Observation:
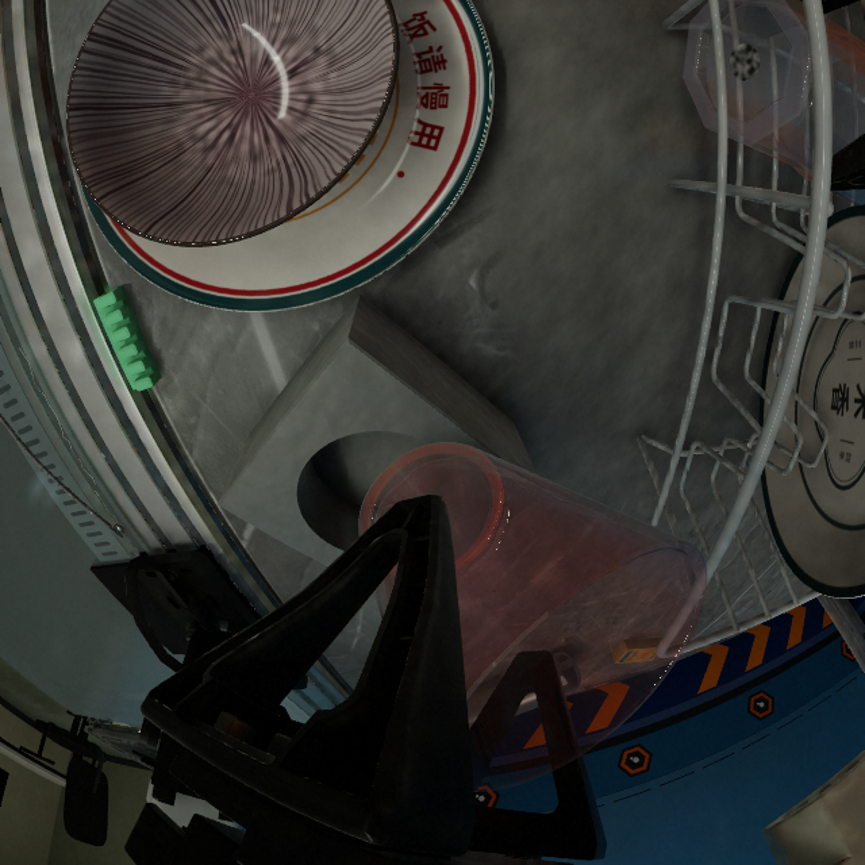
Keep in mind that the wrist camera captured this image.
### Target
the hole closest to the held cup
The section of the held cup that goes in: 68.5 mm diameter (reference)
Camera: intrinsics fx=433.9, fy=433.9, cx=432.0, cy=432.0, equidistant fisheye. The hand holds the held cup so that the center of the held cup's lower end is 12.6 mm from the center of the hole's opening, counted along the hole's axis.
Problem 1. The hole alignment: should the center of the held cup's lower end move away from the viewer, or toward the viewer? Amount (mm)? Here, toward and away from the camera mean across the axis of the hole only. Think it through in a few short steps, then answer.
Leading end at (434, 515), hole at (380, 502)
Gap along the axis ≈ 12.6 mm
Pushed straight in, it lands at (431, 494)
Its miss has a component of 5.5 px toward the viewer
Scale that way ≈ 1.83 px/mm
Offset = 5.5 / 1.83 = 3.0 mm
Final answer: 3.0 mm away

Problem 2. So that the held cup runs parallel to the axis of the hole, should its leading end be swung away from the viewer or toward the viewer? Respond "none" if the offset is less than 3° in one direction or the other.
Toward

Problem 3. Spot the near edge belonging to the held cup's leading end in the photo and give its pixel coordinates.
(426, 442)

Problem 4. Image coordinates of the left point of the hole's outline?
(298, 505)

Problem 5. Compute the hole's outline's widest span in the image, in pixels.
167

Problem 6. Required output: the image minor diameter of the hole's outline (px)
126

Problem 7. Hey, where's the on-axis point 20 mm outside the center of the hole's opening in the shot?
(379, 537)

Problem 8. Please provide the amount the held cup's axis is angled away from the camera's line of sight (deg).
37

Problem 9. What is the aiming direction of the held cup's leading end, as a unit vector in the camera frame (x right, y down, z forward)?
[-0.39, -0.30, 0.87]

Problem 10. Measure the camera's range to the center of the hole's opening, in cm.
18.0 cm

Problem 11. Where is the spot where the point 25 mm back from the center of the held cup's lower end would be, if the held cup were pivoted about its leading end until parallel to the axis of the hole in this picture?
(440, 564)

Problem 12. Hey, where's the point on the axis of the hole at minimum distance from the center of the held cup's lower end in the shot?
(379, 523)
